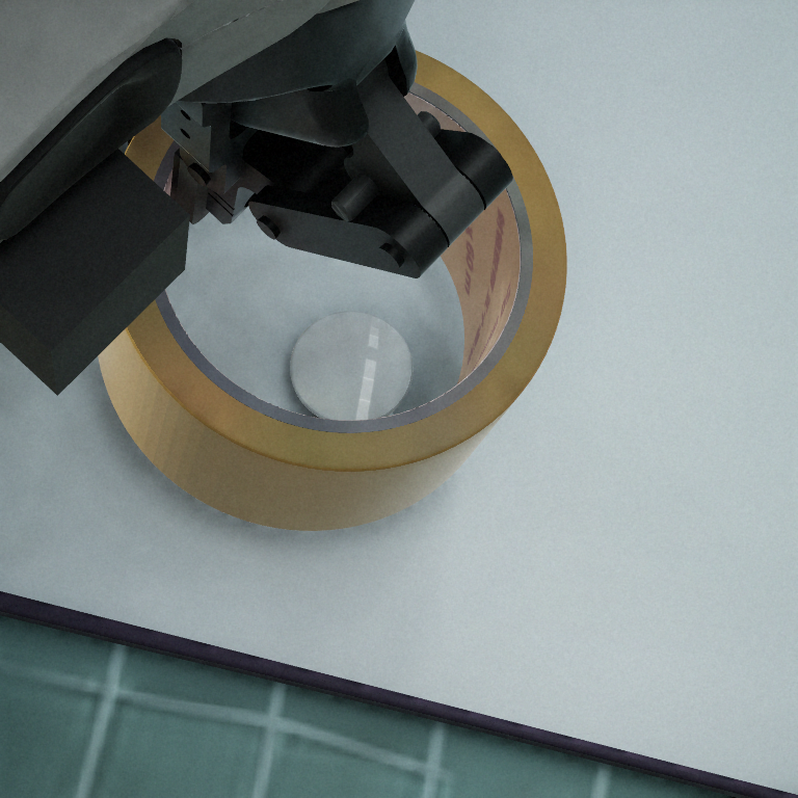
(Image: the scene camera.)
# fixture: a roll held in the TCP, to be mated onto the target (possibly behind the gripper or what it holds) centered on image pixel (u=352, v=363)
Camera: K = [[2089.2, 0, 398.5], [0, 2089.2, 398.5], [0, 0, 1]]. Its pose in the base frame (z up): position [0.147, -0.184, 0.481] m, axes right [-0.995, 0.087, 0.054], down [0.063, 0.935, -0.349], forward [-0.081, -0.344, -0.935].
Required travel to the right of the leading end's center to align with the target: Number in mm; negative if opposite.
12
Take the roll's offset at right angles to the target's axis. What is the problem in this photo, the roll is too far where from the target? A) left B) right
A
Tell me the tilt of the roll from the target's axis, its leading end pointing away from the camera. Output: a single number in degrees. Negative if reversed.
3.7
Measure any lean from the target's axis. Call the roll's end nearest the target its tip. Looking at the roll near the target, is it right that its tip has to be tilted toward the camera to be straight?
Yes
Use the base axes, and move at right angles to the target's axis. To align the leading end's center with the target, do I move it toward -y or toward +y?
+y
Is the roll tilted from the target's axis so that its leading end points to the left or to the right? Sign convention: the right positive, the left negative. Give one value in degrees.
-7.2
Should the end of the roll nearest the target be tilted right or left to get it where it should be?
right
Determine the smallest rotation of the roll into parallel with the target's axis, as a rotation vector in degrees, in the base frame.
[5, 7, 0]
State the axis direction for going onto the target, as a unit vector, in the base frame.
[0.00, 0.00, -1.00]
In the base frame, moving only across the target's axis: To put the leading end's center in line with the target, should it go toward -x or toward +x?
-x
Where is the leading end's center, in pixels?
(304, 328)
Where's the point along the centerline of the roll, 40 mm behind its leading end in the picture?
(330, 270)
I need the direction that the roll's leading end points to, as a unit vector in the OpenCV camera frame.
[-0.18, 0.28, 0.94]
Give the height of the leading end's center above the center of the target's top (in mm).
20 mm
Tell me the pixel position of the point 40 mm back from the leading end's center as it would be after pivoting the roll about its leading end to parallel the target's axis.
(306, 256)
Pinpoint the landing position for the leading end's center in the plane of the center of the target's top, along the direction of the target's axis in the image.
(303, 361)
